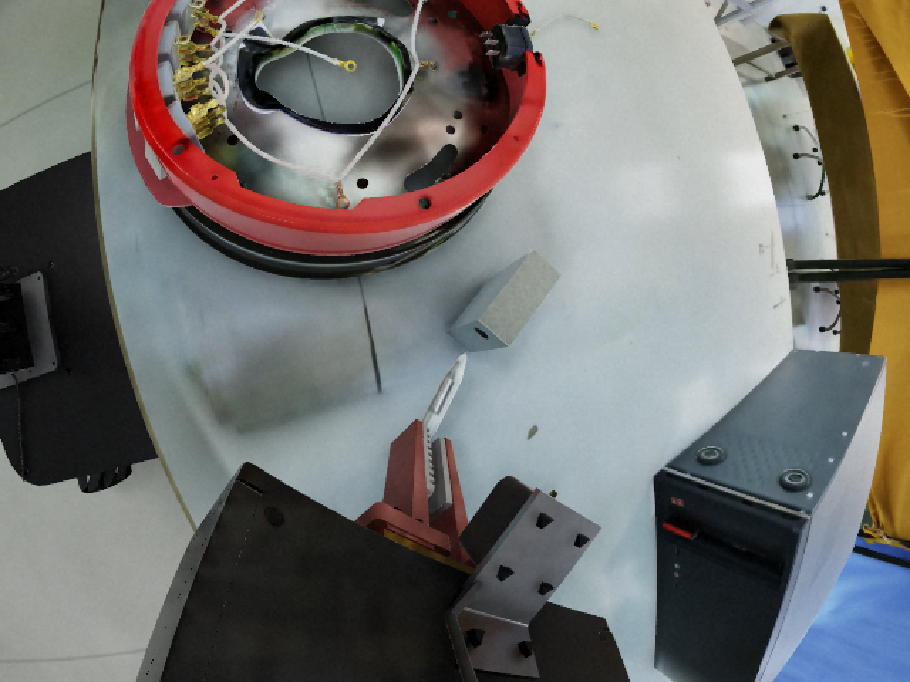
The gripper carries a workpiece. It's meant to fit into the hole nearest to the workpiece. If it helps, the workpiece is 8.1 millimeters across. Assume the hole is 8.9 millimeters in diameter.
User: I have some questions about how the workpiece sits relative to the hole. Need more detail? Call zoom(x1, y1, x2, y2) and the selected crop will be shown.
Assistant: zoom(380, 290, 530, 440)
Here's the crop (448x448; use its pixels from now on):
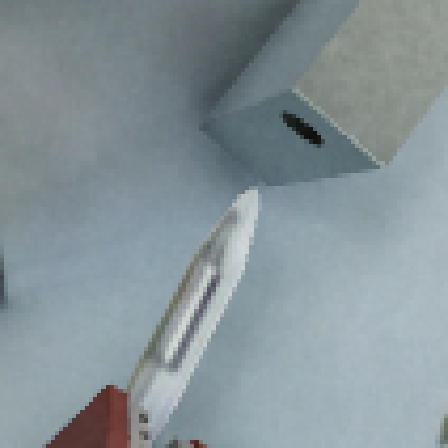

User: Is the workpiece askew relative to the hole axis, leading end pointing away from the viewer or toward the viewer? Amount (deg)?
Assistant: Away, 12°

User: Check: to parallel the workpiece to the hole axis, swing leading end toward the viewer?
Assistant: Yes

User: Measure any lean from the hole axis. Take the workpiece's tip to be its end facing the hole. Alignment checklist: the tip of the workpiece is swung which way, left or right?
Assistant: left

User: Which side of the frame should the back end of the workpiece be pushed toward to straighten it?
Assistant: Left

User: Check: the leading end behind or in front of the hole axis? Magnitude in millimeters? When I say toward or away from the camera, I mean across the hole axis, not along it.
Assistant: Hard to tell from this view: somewhere between 7.0 mm in front and 5.0 mm behind. I'd look again from closer, or from another side.

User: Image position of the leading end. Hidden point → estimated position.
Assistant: x=255, y=189

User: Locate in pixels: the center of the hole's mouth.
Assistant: x=302, y=128

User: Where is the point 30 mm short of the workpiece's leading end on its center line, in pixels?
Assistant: x=176, y=345

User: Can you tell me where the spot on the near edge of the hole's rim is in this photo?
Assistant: x=306, y=123

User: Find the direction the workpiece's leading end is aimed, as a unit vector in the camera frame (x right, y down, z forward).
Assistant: [0.43, -0.81, 0.41]

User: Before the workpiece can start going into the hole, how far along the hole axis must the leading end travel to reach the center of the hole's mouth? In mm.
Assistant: 13.2 mm

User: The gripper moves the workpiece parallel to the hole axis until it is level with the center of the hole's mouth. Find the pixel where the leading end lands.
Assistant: x=302, y=129
